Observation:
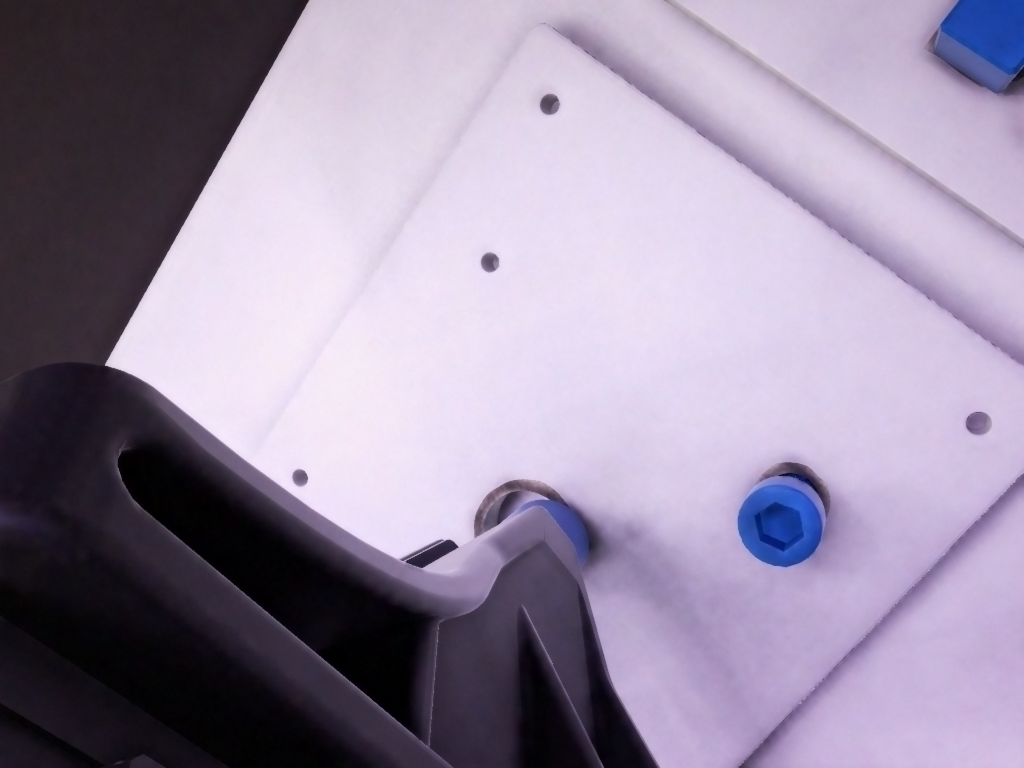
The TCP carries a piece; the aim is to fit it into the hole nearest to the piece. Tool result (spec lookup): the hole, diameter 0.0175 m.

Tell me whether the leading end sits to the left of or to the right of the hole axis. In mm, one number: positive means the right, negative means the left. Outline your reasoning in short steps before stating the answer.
Leading end at [546, 541], hole at [525, 536]
Gap along the axis ≈ 2.9 mm
Pushed straight in, it lands at [551, 537]
Its miss has a component of 26.4 px to the right
Scale that way ≈ 5.04 px/mm
Offset = 26.4 / 5.04 = 5.2 mm
Answer: 5.2

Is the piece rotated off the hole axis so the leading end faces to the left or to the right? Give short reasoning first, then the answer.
Leading end at [546, 541]
10 mm back along its center line: [531, 557]
If it were straight, that would be at [528, 555]
The difference has a component of 3.2 px to the right
At about 5.42 px/mm, that's 3.2 / 5.42 = 0.6 mm
Its tail end leans asin(0.6 / 10) = 3° that way, so its leading end points to the left
Answer: Left
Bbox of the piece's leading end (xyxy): [505, 499, 589, 583]
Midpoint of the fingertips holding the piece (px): [499, 543]
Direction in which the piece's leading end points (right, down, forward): [0.30, -0.12, 0.95]
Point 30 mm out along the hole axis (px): [461, 583]
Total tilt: 4°
